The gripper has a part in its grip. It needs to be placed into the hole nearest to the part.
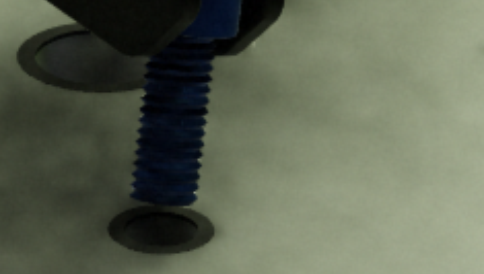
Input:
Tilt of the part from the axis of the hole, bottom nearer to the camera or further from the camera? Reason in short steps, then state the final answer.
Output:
If it were straight, the part would be seen about 63° from end-on
It's seen about 81° from end-on
Its rear end leans 81 - 63 = 18° further from the camera, so its bottom points nearer to the camera
Final answer: nearer

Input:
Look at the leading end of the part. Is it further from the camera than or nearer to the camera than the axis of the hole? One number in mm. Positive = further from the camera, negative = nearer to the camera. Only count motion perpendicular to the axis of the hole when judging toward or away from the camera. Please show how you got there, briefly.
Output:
Bottom at (163, 200), hole at (161, 228)
Gap along the axis ≈ 3.5 mm
Pushed straight in, it lands at (162, 226)
Its miss has a component of 2.2 px further from the camera
Scale that way ≈ 3.89 px/mm
Offset = 2.2 / 3.89 = 0.6 mm
Final answer: 0.6

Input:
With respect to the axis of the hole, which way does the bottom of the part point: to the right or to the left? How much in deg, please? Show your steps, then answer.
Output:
Bottom at (163, 200)
20 mm back along its center line: (183, 33)
If it were straight, that would be at (165, 46)
The difference has a component of 17.8 px to the right
At about 8.58 px/mm, that's 17.8 / 8.58 = 2.1 mm
Its rear end leans asin(2.1 / 20) = 6° that way, so its bottom points to the left
Final answer: 6° left

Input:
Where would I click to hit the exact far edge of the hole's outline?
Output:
(161, 211)

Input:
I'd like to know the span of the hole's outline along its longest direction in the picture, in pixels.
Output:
74

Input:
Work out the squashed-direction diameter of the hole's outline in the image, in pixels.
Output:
34

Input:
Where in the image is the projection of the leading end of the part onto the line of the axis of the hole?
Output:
(161, 202)

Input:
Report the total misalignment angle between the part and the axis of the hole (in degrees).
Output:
19

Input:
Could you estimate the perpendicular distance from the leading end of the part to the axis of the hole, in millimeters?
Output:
0.6
